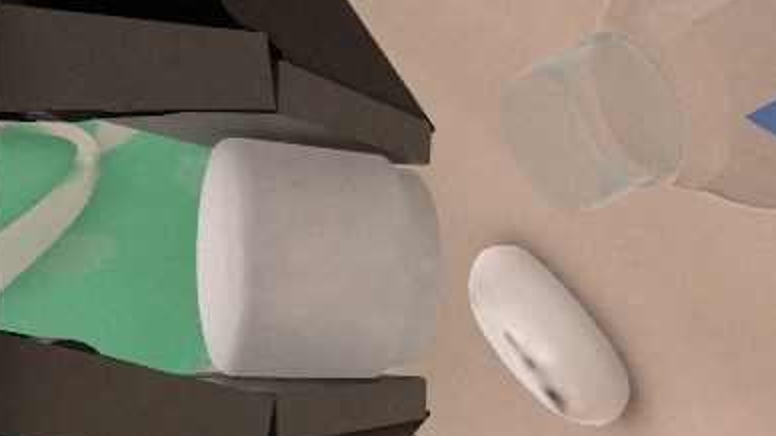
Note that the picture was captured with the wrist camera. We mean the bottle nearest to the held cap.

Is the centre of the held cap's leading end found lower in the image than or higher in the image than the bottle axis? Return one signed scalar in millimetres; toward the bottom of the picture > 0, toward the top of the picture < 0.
8.1
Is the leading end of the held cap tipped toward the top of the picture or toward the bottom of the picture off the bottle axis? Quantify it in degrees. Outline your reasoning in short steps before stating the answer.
Leading end at (406, 269)
20 mm back along its center line: (255, 258)
If it were straight, that would be at (280, 329)
The difference has a component of 75.6 px toward the top of the picture
At about 7.81 px/mm, that's 75.6 / 7.81 = 9.7 mm
Its back end leans asin(9.7 / 20) = 29° that way, so its leading end points toward the bottom of the picture
Answer: down, 29 deg
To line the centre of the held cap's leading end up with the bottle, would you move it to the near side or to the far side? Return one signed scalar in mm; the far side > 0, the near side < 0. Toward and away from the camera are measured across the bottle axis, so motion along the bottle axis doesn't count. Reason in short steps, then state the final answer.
Leading end at (406, 269), bottle at (560, 140)
Gap along the axis ≈ 40.9 mm
Pushed straight on, it lands at (607, 171)
Its miss has a component of 28.6 px to the near side
Scale that way ≈ 3.36 px/mm
Offset = 28.6 / 3.36 = 8.5 mm
Answer: 8.5
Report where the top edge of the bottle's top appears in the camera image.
(523, 67)
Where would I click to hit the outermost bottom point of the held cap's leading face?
(409, 367)
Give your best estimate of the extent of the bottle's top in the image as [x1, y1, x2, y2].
[508, 64, 614, 211]
